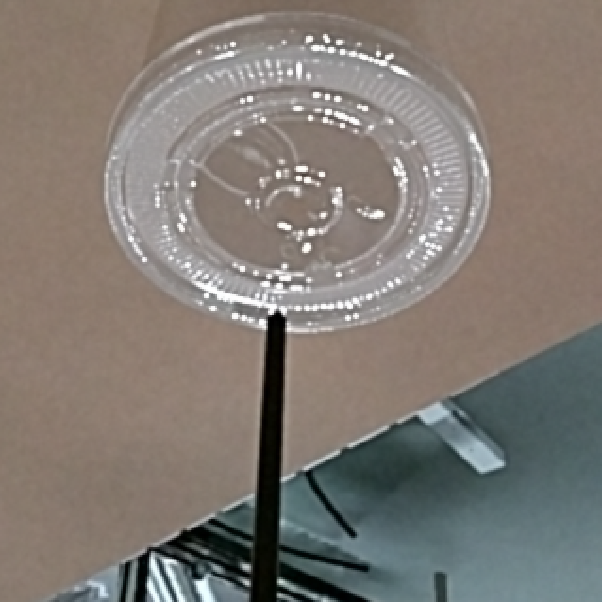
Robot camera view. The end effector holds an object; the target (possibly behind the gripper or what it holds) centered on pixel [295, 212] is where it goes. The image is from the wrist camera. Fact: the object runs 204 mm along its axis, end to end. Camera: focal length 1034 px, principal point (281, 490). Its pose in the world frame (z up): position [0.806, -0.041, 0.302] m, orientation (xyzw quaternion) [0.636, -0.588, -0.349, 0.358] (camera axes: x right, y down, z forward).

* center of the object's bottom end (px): (276, 321)
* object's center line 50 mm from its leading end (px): (271, 424)
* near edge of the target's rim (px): (301, 62)
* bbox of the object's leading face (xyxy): [266, 312, 286, 330]
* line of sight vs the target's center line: 45°
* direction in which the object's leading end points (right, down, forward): [0.02, -0.63, 0.78]
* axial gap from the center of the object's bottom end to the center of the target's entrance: 13.3 mm
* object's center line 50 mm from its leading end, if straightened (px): (271, 474)
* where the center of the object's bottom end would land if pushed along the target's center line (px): (277, 284)
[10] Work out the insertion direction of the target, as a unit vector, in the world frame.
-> [0.00, 0.00, -1.00]
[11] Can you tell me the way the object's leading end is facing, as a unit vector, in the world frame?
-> [-0.36, -0.02, -0.93]
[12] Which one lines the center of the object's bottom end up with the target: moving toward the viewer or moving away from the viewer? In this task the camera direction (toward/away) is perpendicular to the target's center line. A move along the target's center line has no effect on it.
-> toward
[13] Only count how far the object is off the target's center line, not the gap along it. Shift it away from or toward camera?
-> Toward
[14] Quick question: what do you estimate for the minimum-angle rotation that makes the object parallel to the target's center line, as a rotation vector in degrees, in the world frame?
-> [1, -21, 0]
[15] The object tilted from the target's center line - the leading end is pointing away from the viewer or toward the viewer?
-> away
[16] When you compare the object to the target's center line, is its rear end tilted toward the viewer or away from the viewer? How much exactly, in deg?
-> toward, 21°
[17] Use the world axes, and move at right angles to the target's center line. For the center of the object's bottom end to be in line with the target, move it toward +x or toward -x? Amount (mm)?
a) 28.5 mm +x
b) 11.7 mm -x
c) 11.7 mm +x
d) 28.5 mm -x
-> a
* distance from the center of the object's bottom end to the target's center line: 28.7 mm
